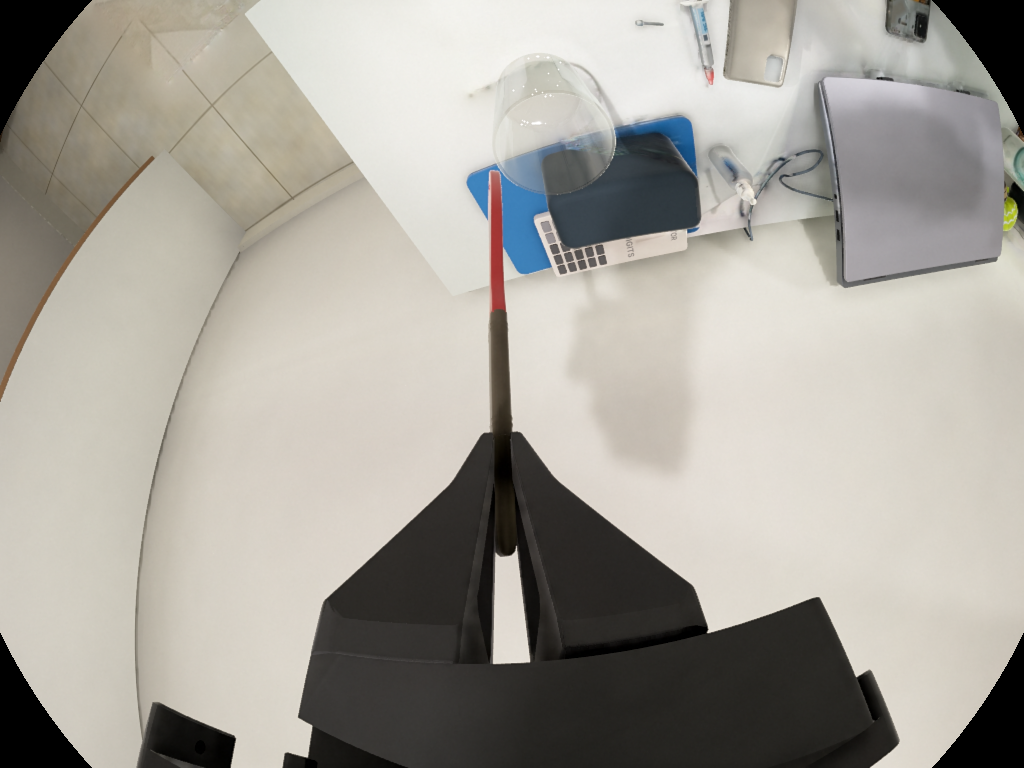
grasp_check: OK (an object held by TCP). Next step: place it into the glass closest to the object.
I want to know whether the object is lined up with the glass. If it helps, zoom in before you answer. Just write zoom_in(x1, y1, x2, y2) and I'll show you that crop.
zoom_in(340, 0, 750, 410)
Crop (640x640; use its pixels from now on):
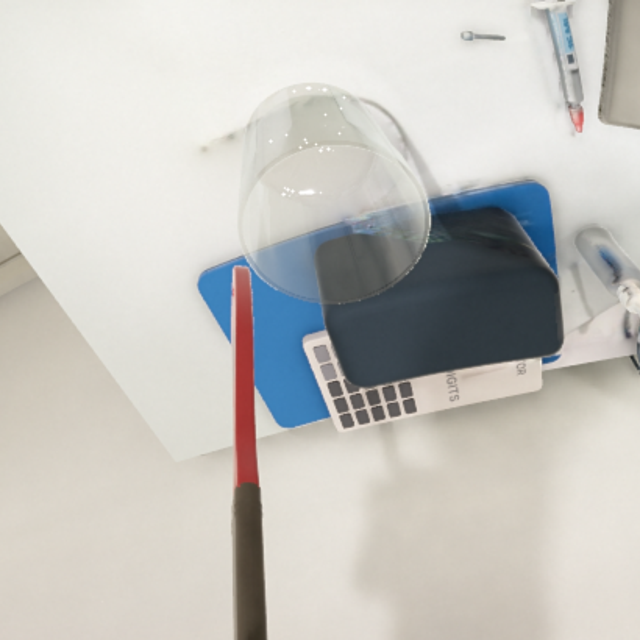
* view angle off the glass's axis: 27°
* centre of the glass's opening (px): (335, 228)
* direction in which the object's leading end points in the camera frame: [-0.04, -0.89, 0.45]
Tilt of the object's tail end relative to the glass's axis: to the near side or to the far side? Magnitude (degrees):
2° to the far side
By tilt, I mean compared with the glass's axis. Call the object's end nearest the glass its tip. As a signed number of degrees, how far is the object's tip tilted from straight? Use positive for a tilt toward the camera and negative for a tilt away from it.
+2°
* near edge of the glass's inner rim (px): (327, 145)
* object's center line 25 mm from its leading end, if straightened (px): (240, 309)
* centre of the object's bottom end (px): (240, 269)
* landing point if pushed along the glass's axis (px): (242, 195)
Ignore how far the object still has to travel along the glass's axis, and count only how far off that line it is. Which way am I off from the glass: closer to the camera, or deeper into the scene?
Closer to the camera.
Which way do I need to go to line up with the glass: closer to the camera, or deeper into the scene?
Deeper into the scene.
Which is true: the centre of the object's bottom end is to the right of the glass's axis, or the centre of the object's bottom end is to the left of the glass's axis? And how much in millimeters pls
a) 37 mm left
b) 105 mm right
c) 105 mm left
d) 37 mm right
a
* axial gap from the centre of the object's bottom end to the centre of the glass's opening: 65 mm
